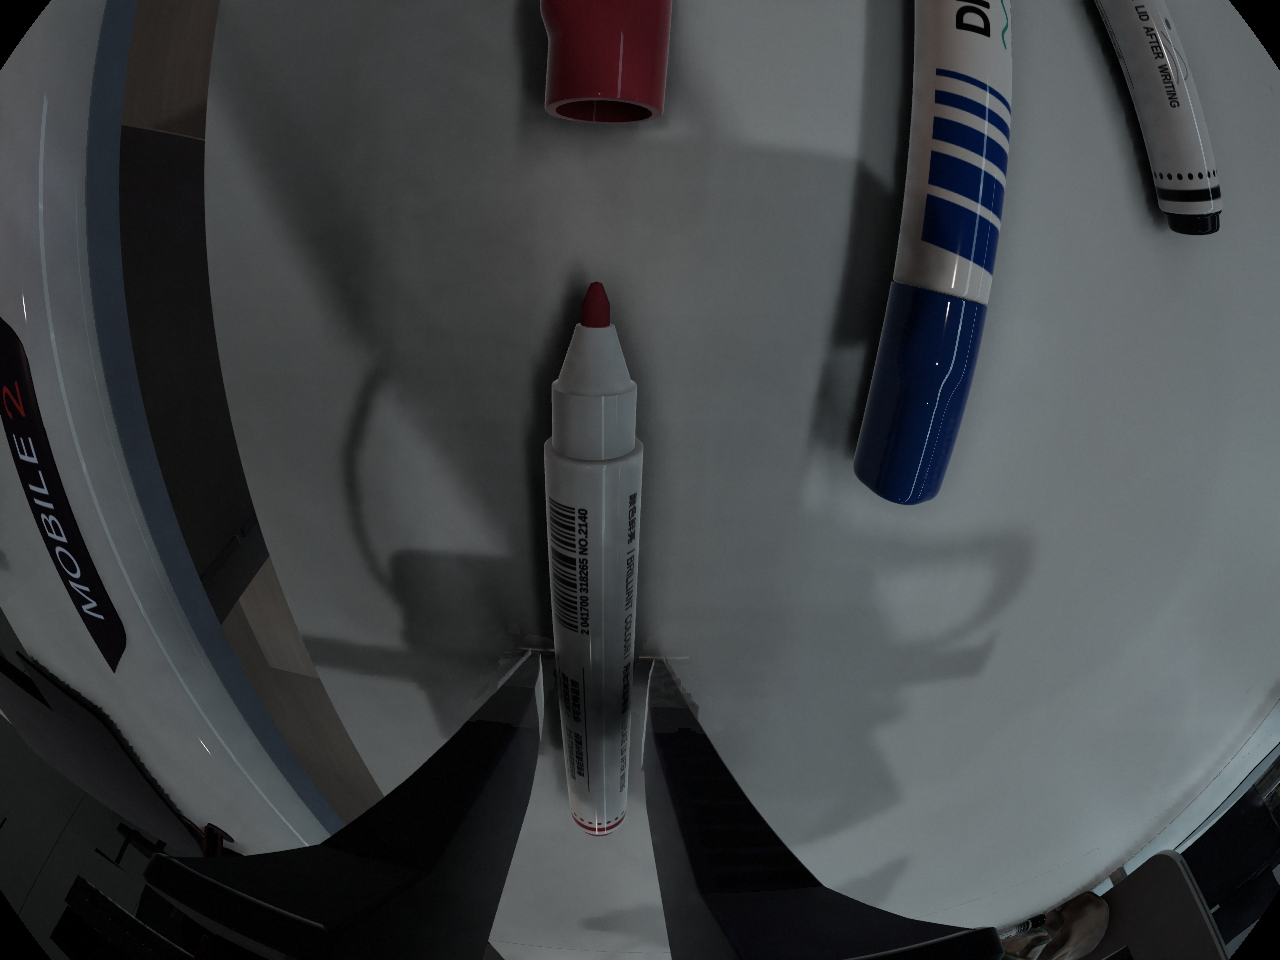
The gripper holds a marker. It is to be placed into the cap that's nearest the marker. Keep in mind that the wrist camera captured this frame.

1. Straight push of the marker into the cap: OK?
Yes. It's lined up and straight, so slide it straight in.
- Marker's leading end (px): (596,281)
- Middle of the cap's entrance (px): (603,111)
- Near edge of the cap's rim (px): (604,100)
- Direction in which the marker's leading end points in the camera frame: [0.04, -0.90, -0.44]
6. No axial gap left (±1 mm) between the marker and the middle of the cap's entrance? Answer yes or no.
No
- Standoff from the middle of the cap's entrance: 23.0 mm
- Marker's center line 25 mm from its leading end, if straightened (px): (590,452)
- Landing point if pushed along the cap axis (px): (606,115)
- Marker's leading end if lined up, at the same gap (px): (594,282)
